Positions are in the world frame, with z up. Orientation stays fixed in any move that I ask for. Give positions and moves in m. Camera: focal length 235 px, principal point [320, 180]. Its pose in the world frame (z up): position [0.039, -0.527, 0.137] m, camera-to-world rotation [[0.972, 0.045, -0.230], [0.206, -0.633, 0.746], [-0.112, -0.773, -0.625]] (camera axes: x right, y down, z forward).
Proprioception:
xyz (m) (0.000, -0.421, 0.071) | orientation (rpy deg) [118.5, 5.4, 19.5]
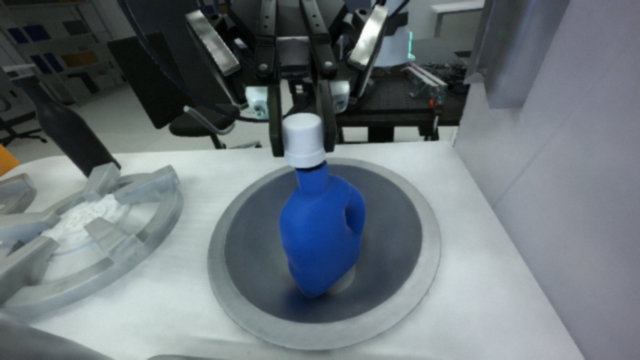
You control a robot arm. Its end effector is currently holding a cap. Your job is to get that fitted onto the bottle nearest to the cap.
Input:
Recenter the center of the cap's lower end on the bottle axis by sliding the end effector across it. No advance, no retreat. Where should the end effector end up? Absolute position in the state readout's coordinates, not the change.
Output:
(0.003, -0.422, 0.071)
